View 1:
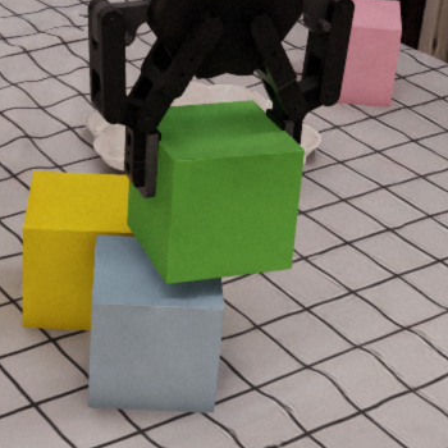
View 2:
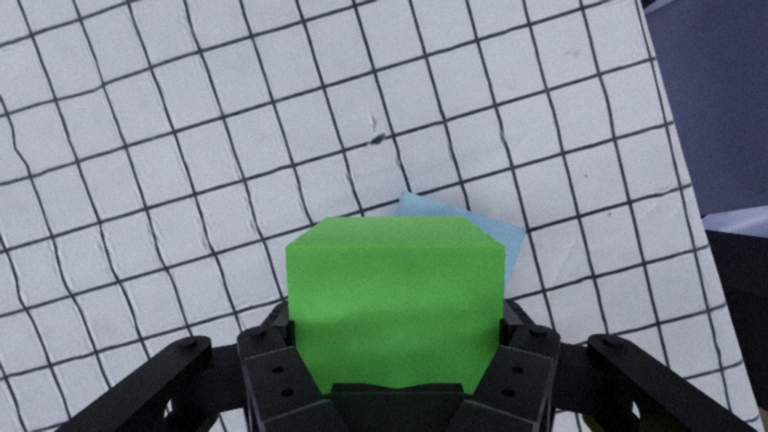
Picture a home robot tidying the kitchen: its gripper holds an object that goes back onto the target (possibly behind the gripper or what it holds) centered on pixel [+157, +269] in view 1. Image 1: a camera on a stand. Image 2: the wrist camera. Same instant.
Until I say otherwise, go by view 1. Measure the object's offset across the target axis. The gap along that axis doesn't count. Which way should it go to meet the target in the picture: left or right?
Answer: Left

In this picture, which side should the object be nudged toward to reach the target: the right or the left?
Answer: It should be nudged toward the left.

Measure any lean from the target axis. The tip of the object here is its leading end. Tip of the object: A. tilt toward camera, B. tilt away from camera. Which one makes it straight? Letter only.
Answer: B

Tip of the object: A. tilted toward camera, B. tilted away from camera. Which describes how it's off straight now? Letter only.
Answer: A

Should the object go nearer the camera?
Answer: Yes

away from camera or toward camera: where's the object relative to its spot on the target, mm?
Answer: away from camera, 13.9 mm

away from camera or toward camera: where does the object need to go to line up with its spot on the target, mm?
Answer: toward camera, 13.9 mm

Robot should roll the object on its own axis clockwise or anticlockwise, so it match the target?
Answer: clockwise

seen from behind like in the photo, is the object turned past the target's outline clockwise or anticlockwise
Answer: anticlockwise
